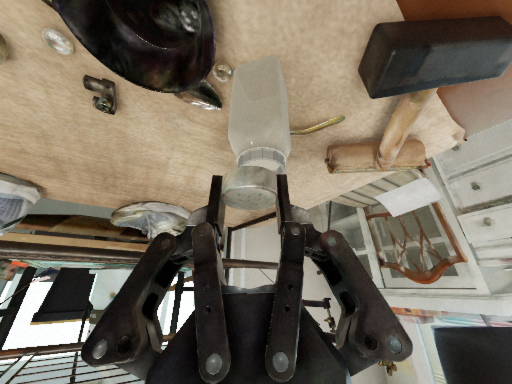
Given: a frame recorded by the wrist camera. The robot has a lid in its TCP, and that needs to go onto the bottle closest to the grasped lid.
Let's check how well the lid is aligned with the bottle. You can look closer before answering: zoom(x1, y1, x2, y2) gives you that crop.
zoom(180, 130, 290, 240)
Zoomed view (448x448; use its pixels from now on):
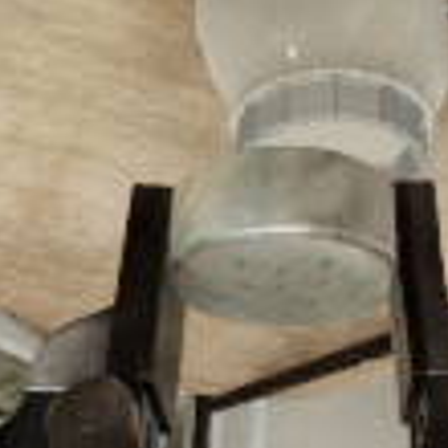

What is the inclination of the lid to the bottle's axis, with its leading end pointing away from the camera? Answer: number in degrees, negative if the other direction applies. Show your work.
If it were straight, the lid would be seen about 61° from end-on
It's seen about 59° from end-on
Its back end leans 61 - 59 = 2° towards the camera, so its leading end points away from the camera
Answer: +2

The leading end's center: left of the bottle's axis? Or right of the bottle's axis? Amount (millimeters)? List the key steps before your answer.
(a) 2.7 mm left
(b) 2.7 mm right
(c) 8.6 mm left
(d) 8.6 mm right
Leading end at (284, 207), bottle at (331, 170)
Gap along the axis ≈ 7.9 mm
Pushed straight on, it lands at (285, 169)
Its miss has a component of 46.6 px left
Scale that way ≈ 5.45 px/mm
Offset = 46.6 / 5.45 = 8.6 mm
Answer: c

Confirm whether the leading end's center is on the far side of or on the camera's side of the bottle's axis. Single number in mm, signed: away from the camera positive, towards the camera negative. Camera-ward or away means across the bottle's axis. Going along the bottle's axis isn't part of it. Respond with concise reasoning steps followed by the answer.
Leading end at (284, 207), bottle at (331, 170)
Gap along the axis ≈ 7.9 mm
Pushed straight on, it lands at (285, 169)
Its miss has a component of 0.6 px towards the camera
Scale that way ≈ 2.84 px/mm
Offset = 0.6 / 2.84 = 0.2 mm
Answer: -0.2

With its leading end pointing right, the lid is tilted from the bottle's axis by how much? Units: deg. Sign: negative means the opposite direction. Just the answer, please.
-1

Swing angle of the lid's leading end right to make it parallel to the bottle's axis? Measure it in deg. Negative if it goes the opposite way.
+1

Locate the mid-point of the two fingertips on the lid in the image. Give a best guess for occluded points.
(285, 206)

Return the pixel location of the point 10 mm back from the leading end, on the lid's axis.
(284, 256)

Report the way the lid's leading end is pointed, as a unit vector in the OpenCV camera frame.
[-0.02, -0.88, 0.47]

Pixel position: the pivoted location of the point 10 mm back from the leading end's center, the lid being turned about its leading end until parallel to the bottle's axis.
(284, 257)
